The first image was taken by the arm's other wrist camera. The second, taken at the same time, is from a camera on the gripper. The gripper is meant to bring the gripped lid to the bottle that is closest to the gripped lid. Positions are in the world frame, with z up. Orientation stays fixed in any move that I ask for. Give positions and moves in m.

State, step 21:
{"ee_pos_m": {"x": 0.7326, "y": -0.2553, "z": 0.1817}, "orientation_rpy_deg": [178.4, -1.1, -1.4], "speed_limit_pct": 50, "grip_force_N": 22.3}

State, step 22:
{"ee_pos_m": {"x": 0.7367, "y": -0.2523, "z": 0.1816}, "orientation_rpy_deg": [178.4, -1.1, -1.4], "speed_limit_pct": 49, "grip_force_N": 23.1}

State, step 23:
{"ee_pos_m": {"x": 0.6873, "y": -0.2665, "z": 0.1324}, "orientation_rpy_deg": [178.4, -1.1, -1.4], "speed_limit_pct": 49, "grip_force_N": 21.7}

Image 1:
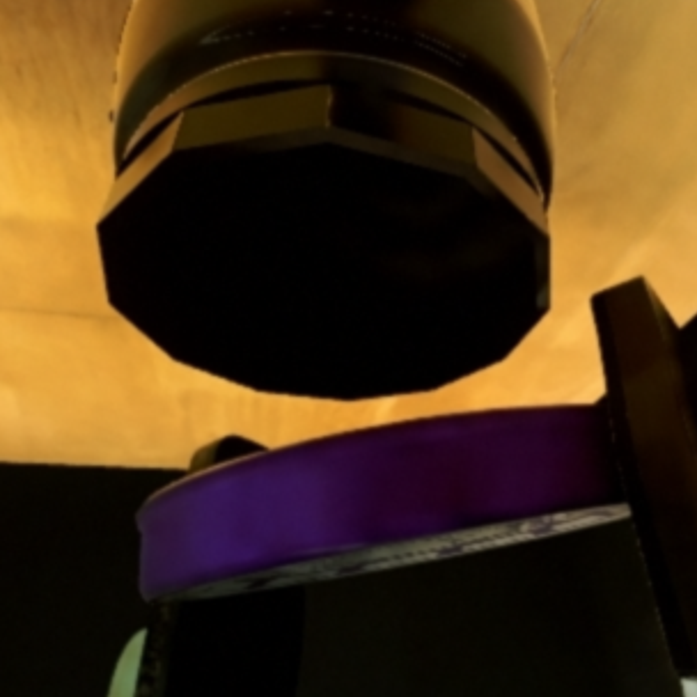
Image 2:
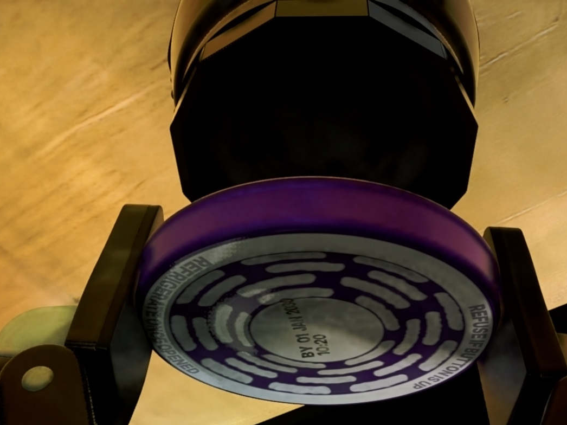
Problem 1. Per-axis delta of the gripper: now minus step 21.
{"x": -0.0453, "y": -0.0112, "z": -0.0493}
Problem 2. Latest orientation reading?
[178.4, -1.1, -1.4]
